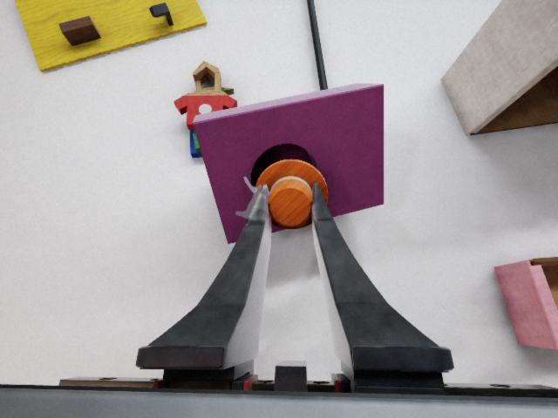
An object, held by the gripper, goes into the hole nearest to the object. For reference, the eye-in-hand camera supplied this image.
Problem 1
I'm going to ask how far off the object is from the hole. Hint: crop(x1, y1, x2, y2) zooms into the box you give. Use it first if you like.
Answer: crop(200, 110, 340, 250)
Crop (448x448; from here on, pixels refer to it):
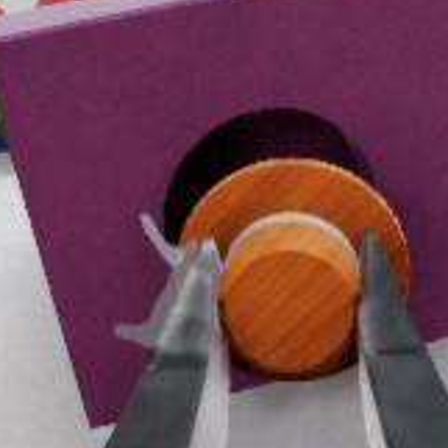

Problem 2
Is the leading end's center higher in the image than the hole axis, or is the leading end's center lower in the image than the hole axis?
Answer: Lower

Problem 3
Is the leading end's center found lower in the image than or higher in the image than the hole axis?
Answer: Lower

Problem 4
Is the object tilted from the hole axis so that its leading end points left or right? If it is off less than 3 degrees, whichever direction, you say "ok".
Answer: Right

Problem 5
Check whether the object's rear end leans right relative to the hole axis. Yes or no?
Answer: No
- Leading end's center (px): (291, 271)
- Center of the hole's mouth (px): (273, 219)
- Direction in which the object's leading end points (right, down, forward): [0.06, -0.40, 0.92]
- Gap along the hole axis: 12.7 mm
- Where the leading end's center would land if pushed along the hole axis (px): (272, 244)
